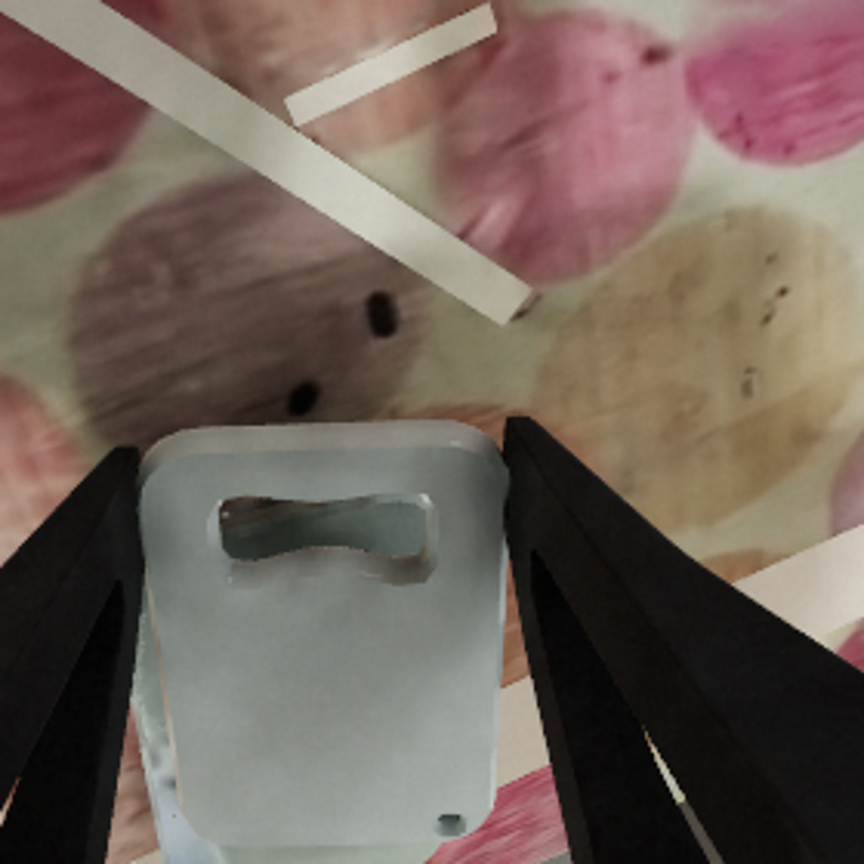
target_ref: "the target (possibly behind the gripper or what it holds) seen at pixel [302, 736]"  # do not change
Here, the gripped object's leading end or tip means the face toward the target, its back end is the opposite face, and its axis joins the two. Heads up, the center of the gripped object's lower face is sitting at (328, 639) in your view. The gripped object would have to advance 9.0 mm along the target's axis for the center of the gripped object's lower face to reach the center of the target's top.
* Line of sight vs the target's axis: 55 deg
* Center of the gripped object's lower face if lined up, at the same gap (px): (317, 794)
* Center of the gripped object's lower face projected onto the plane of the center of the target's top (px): (311, 586)
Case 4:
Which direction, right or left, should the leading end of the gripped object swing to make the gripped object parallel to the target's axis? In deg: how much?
Left, 14 deg
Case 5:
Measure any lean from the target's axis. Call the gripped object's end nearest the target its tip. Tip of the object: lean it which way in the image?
Left
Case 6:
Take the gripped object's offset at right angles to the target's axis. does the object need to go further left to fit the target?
yes
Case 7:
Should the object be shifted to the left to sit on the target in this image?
Yes
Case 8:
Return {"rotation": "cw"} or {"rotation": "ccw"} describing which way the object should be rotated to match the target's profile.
{"rotation": "ccw"}
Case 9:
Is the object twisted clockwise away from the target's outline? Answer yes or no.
Yes
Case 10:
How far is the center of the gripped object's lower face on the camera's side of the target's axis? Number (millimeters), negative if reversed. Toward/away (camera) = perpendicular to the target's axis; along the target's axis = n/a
+29.1
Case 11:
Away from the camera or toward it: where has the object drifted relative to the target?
Toward it
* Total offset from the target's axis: 30.0 mm
